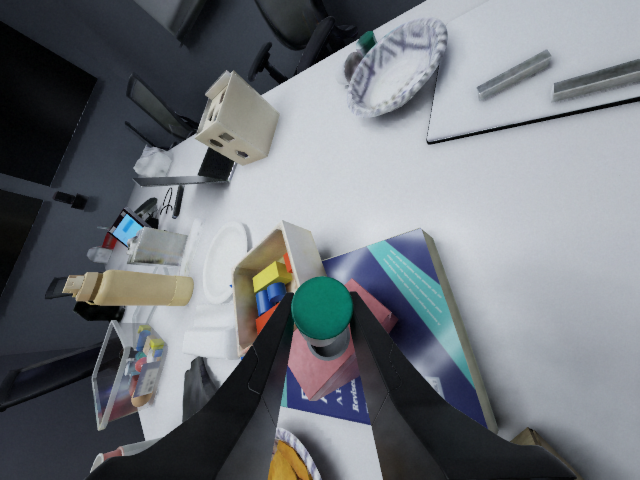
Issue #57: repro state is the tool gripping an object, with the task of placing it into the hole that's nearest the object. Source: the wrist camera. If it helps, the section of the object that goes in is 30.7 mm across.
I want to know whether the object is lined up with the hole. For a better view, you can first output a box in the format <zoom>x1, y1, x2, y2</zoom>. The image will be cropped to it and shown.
<zoom>240, 260, 380, 400</zoom>
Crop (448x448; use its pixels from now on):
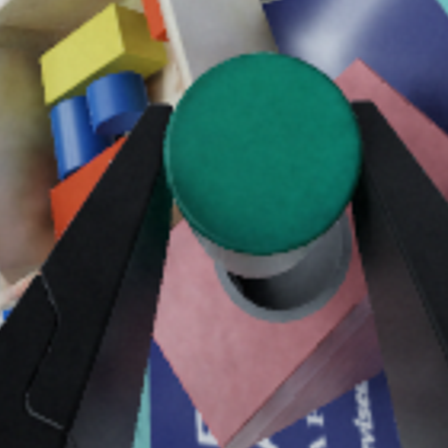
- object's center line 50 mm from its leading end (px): (257, 150)

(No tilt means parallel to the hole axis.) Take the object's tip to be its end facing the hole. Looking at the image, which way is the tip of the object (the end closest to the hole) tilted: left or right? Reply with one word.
left

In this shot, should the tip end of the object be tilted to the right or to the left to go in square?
It should be tilted to the right.
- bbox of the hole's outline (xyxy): [221, 178, 341, 310]
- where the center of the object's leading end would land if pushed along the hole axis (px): (278, 233)
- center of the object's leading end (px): (257, 203)

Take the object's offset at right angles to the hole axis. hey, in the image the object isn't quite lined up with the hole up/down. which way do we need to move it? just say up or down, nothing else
down

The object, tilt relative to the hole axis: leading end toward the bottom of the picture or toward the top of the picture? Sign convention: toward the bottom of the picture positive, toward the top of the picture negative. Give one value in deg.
-7
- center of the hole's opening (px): (280, 240)
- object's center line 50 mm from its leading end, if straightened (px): (197, 117)
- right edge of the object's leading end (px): (324, 201)
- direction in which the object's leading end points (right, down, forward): [0.00, 0.53, 0.85]
